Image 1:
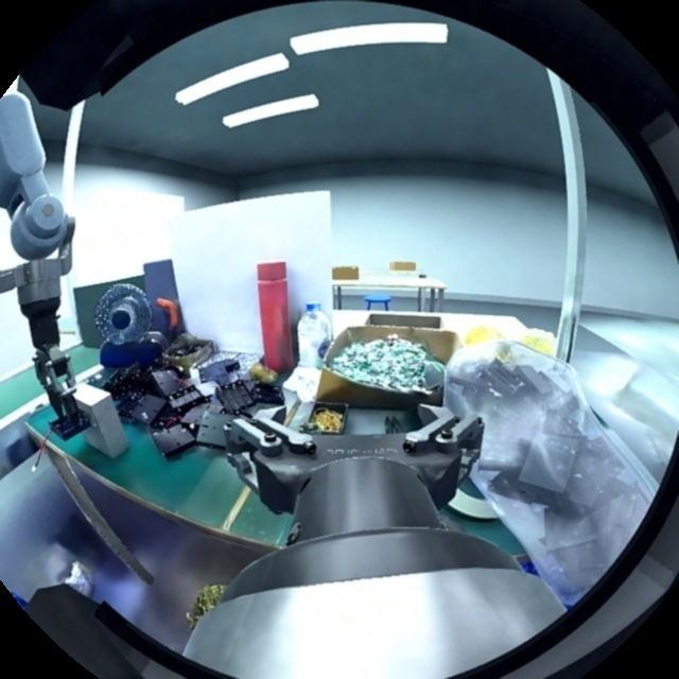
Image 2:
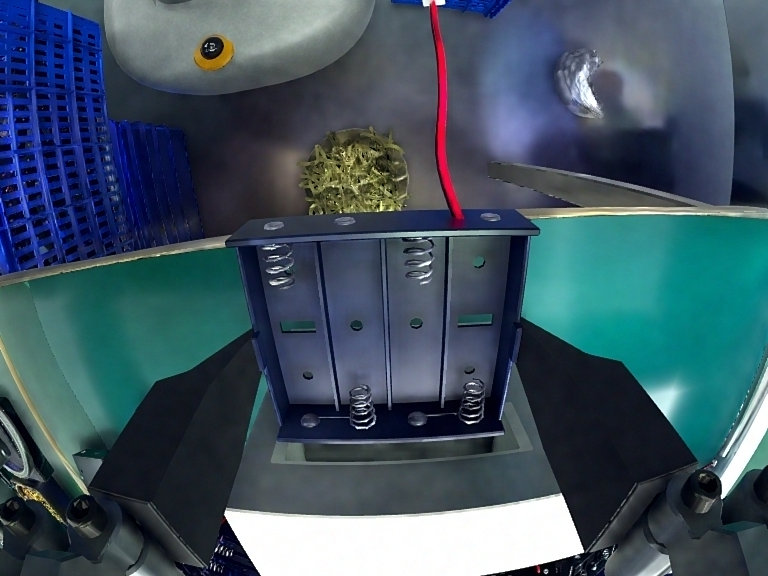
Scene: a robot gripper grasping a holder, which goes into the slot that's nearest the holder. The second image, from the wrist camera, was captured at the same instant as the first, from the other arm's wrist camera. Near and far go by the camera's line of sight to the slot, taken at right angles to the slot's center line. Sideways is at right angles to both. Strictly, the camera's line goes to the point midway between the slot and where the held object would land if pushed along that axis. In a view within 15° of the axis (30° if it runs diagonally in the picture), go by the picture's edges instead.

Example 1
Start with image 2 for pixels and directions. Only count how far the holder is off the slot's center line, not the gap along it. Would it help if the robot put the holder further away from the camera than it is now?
Yes
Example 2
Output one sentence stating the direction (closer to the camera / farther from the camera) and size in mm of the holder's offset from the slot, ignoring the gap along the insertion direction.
The holder is 2 mm closer to the camera.
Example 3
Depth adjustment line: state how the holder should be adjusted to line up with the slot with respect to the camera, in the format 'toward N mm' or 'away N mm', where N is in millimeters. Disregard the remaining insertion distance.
away 2 mm
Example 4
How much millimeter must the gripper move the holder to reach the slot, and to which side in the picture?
3 mm to the right
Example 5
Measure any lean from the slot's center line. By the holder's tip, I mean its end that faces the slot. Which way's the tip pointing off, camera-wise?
Away from the camera.
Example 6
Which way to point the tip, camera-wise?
Toward the camera.
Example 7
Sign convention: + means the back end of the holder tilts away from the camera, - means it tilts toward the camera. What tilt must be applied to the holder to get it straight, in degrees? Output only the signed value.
+4.3
